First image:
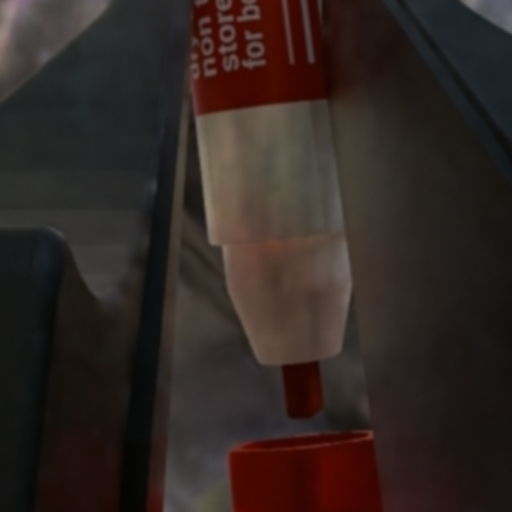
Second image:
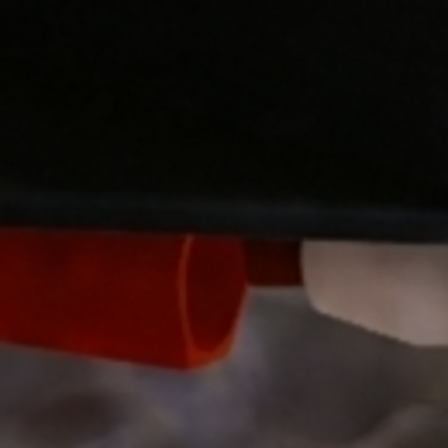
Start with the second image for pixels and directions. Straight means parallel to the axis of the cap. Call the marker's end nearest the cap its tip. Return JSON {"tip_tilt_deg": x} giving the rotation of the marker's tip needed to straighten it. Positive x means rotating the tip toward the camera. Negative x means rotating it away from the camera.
{"tip_tilt_deg": 3.9}
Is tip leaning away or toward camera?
away
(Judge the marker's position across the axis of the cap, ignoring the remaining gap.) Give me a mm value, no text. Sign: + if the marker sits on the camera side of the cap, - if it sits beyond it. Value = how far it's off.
1.3
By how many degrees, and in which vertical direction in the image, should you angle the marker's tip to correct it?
6.4° up
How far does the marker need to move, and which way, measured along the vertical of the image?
1.0 mm toward the bottom
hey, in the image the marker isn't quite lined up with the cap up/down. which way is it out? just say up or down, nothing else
up
